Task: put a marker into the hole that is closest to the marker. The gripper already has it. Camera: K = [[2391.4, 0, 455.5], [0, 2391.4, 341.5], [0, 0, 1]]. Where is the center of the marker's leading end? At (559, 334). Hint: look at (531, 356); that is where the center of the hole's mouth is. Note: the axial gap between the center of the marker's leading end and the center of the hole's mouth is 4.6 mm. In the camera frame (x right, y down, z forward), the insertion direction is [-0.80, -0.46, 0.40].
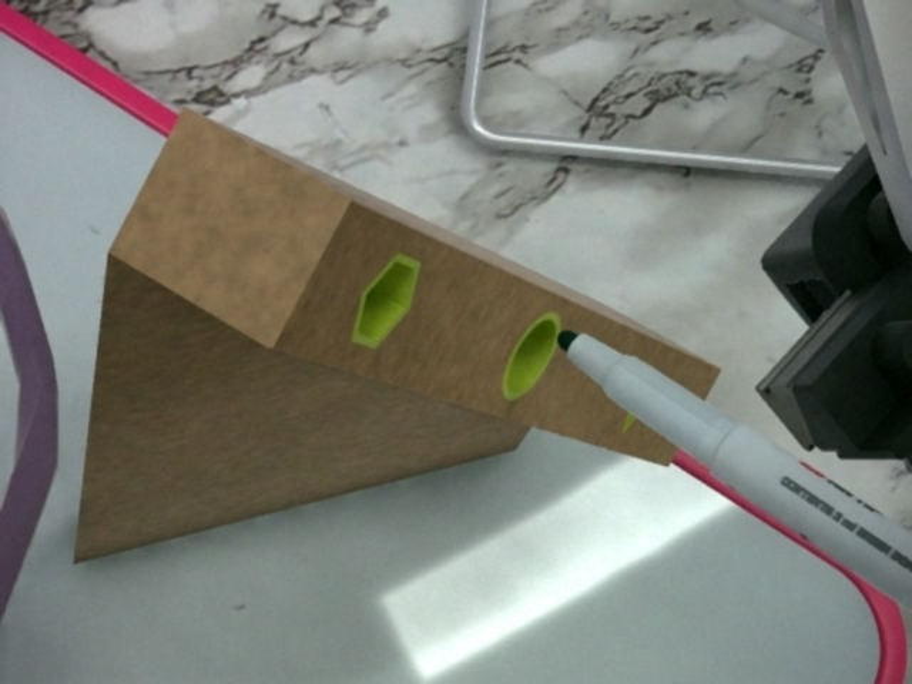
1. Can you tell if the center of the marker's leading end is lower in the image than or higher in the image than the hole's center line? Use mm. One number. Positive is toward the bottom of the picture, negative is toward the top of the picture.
-5

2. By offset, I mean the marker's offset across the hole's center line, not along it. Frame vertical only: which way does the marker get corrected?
Toward the bottom

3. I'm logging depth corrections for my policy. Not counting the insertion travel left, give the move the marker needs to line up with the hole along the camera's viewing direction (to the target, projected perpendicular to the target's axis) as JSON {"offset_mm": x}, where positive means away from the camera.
{"offset_mm": 6}

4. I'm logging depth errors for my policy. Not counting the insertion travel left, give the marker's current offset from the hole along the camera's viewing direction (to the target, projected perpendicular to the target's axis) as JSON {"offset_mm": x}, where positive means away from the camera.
{"offset_mm": -6}

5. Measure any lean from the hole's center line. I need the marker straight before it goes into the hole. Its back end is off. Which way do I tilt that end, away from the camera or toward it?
Away from the camera.

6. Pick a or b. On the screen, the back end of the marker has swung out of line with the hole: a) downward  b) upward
a

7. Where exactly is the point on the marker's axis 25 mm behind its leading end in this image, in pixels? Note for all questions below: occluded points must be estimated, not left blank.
(679, 415)

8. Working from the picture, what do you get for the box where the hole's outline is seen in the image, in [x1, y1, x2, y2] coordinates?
[507, 319, 555, 392]

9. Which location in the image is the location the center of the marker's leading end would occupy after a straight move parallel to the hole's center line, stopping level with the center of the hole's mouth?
(536, 321)
